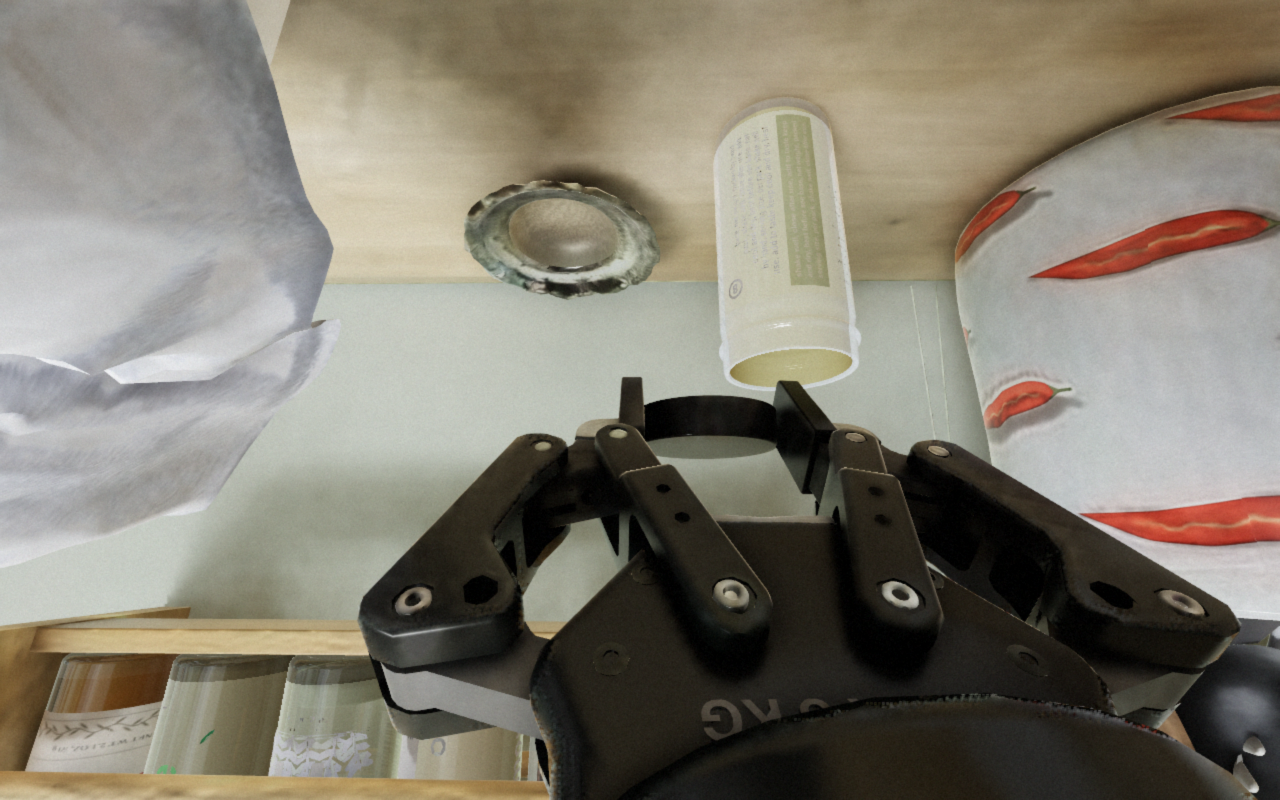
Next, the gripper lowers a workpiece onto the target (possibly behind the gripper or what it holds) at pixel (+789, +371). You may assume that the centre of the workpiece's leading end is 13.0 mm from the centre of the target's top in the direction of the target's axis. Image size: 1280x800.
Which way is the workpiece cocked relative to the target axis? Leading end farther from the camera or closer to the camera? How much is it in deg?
1° closer
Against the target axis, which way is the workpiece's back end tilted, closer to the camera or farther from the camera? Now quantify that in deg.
1° farther
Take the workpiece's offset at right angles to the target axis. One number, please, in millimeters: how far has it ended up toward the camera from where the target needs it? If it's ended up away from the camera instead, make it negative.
-3.2 mm
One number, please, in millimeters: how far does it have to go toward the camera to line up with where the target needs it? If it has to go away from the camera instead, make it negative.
+3.2 mm
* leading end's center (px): (704, 414)
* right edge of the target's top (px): (859, 367)
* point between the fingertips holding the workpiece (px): (705, 400)
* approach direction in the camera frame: [0.01, -0.96, 0.29]
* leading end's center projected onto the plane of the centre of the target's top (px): (703, 380)
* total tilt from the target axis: 1°
